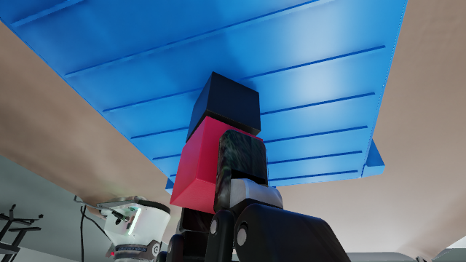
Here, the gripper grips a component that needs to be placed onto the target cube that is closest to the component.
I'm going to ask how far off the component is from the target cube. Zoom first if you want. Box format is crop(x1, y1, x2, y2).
crop(150, 60, 290, 200)
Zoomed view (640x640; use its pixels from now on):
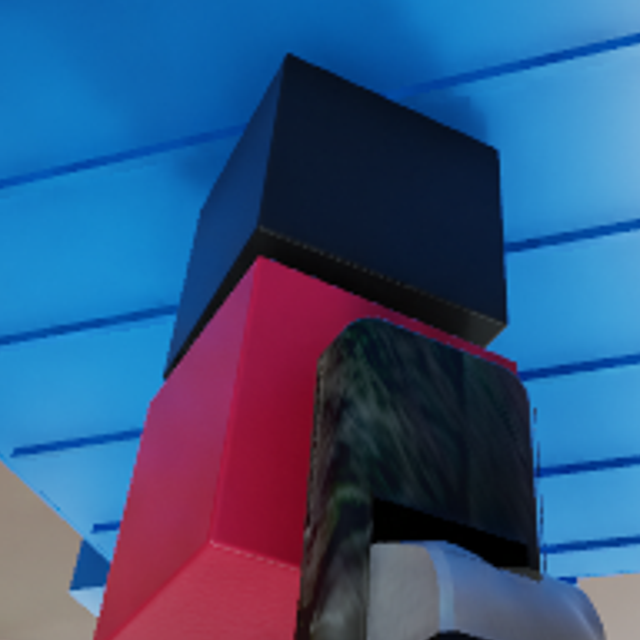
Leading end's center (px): (325, 382)
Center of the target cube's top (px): (327, 354)
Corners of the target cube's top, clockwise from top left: (256, 224), (512, 325), (381, 454), (159, 381)
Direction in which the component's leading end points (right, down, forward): [0.05, -0.78, 0.63]
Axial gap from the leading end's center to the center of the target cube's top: 6.6 mm
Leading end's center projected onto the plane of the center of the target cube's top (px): (329, 343)
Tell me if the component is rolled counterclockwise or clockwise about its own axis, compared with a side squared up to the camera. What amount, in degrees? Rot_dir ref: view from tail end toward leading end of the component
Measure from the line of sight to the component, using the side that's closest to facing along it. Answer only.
24° clockwise
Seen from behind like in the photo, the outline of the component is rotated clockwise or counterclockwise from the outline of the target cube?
clockwise
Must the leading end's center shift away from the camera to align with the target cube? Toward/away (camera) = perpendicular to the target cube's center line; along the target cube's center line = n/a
Yes
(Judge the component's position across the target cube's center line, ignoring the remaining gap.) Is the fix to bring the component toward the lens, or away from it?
Away from the lens, 2.5 mm.
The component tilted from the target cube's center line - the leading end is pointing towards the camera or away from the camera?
Towards
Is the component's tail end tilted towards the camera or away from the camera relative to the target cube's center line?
Away
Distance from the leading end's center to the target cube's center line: 2.5 mm
